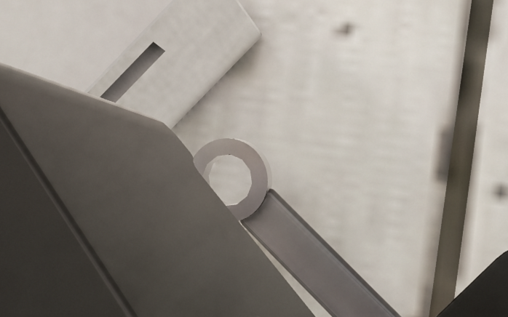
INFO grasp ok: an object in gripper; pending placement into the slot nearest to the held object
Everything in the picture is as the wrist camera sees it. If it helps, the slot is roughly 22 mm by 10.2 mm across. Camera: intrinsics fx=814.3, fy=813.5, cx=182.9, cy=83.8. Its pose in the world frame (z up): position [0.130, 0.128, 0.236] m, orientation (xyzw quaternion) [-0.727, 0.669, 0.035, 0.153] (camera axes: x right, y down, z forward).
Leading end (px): (201, 151)
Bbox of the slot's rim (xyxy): [87, 41, 165, 115]
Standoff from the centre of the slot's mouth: 2.7 cm
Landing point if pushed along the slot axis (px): (122, 69)
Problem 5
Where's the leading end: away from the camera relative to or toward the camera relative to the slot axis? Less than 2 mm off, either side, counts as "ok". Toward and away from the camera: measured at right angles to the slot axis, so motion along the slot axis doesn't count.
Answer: Toward
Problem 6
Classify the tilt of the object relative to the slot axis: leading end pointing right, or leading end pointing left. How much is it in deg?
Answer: 1° left
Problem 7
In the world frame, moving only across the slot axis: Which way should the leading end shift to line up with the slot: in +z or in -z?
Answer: -z
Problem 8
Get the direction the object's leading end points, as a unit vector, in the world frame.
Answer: [0.63, 0.78, 0.06]
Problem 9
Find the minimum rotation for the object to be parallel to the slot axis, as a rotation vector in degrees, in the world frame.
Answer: [-3, 2, -1]
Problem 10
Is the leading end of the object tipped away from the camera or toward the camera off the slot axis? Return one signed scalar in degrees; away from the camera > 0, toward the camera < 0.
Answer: -3
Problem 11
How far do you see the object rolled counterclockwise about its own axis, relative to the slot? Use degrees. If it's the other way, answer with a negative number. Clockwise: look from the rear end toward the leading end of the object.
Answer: 5
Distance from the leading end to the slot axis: 0.7 cm
